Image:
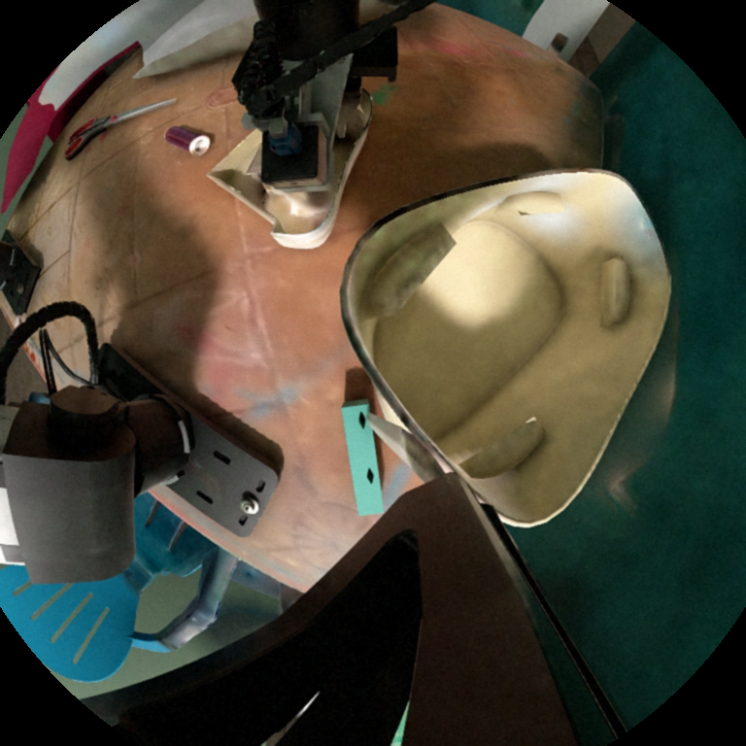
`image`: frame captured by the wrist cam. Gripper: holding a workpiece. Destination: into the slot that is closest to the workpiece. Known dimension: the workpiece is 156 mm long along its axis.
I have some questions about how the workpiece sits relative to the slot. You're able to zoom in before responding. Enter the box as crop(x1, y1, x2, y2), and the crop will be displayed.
crop(330, 370, 430, 470)
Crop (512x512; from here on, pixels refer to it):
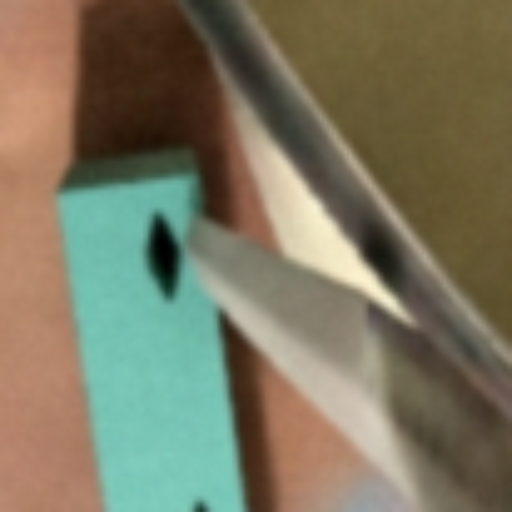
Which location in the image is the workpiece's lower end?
x=192, y=244
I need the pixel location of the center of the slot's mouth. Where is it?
x=163, y=257
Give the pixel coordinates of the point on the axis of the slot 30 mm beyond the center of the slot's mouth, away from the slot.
x=164, y=306
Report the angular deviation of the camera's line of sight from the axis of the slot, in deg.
10°
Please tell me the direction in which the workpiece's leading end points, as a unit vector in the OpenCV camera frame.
[-0.12, 0.05, 0.99]
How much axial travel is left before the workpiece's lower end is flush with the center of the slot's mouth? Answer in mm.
Hard to tell from nearly end-on: probably 0 to 13 mm. A side view would settle it.
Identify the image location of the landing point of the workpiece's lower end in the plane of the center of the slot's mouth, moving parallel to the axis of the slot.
x=192, y=241
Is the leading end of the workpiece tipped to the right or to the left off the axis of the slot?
left
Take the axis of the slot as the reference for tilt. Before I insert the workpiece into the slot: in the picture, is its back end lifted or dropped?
Lifted
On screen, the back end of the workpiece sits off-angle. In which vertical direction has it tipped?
Up
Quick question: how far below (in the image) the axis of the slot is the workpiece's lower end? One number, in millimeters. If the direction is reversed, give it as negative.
-1.9
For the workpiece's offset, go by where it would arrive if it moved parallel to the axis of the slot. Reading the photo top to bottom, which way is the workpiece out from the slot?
Toward the top
